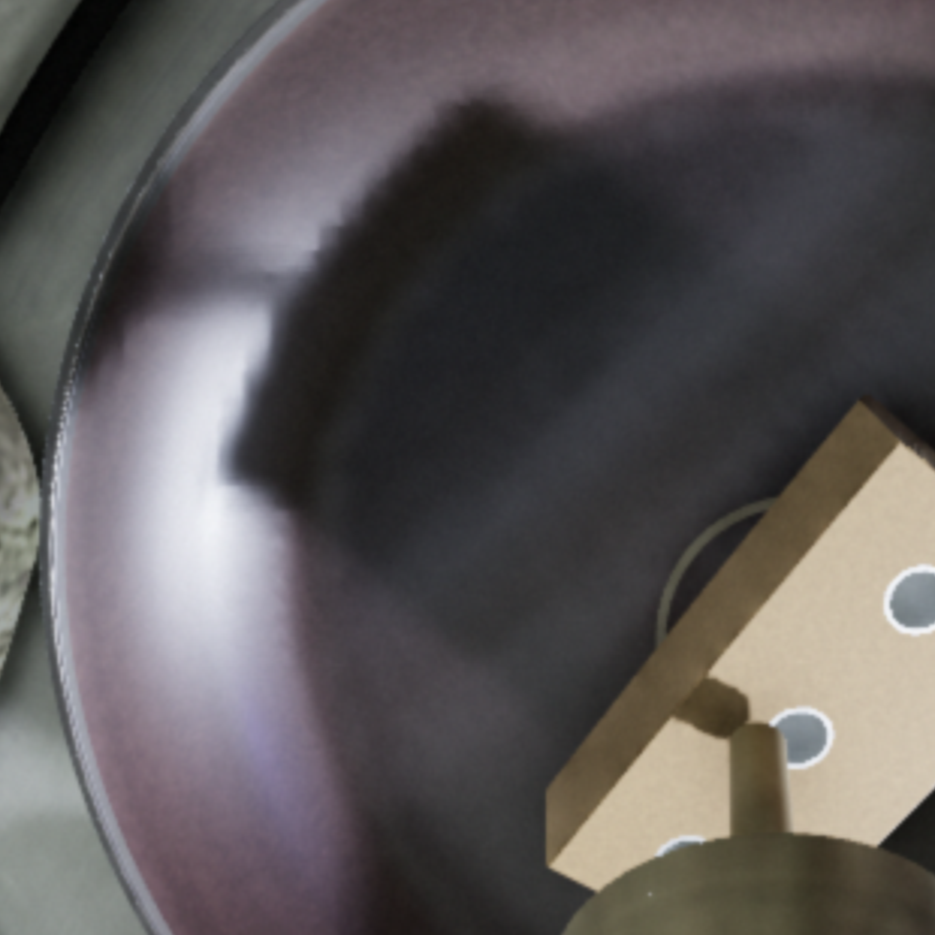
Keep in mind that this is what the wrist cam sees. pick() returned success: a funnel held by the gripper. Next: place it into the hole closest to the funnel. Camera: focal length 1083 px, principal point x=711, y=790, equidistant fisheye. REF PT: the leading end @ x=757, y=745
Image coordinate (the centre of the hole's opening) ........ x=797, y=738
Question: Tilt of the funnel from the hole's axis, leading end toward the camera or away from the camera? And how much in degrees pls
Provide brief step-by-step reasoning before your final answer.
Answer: Leading end at x=757, y=745
30 mm back along its center line: x=763, y=863
If it were straight, that would be at x=789, y=852
The difference has a component of 3.9 px away from the camera
At about 5.07 px/mm, that's 3.9 / 5.07 = 0.8 mm
Its tail end leans asin(0.8 / 30) = 2° that way, so its leading end points toward the camera
Answer: toward, 2 degrees
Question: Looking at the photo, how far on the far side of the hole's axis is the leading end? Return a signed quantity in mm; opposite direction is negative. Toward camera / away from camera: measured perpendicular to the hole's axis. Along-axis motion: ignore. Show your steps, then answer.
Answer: Leading end at x=757, y=745, hole at x=797, y=738
Gap along the axis ≈ 4.8 mm
Pushed straight in, it lands at x=752, y=731
Its miss has a component of 21.8 px toward the camera
Scale that way ≈ 4.68 px/mm
Offset = 21.8 / 4.68 = 4.7 mm
Answer: -4.7
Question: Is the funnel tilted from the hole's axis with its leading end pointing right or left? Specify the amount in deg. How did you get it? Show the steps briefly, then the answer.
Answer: Leading end at x=757, y=745
30 mm back along its center line: x=763, y=863
If it were straight, that would be at x=789, y=852
The difference has a component of 28.3 px left
At about 6.62 px/mm, that's 28.3 / 6.62 = 4.3 mm
Its tail end leans asin(4.3 / 30) = 8° that way, so its leading end points right
Answer: right, 8 degrees
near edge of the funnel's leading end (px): x=749, y=723
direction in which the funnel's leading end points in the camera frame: [0.00, -0.63, 0.78]
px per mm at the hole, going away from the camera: 4.6
